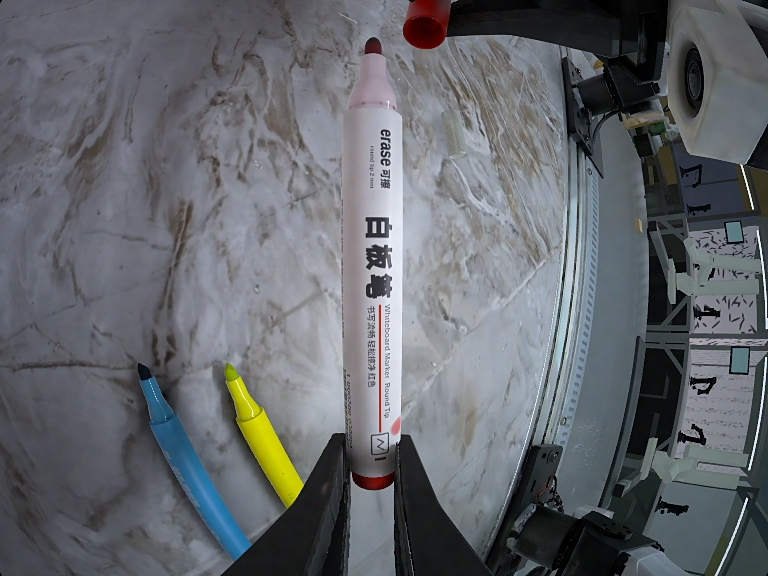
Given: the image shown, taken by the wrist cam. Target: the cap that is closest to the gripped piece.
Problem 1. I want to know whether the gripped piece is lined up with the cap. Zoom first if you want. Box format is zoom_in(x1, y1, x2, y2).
zoom_in(290, 0, 460, 170)
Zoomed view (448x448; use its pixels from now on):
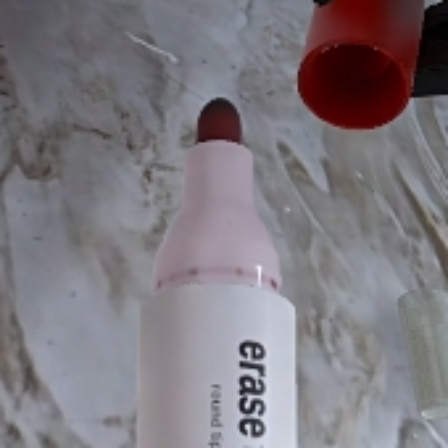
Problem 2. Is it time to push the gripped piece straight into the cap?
Not yet. Tilt the gripped piece's rear end 12.8 degrees to the left and 22.9 degrees nearer to the camera, pivoting on its leading end. Shift the gripped piece 14.9 mm to the right and 8.2 mm further from the camera. Then slide it straight in.
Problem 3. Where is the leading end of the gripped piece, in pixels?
(219, 99)
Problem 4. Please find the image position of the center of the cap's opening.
(353, 86)
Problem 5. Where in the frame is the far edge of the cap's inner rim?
(340, 122)
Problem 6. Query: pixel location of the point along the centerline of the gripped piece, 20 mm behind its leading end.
(217, 254)
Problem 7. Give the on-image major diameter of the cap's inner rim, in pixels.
100
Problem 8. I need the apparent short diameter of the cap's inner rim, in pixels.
79
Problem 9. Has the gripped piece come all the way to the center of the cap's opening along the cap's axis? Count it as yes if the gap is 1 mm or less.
no
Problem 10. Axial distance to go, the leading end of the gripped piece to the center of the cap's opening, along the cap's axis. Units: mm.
26.2 mm
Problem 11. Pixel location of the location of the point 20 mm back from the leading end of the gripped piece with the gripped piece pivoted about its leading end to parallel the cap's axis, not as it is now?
(179, 200)
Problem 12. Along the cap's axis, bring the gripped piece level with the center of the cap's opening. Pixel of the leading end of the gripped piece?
(257, 9)
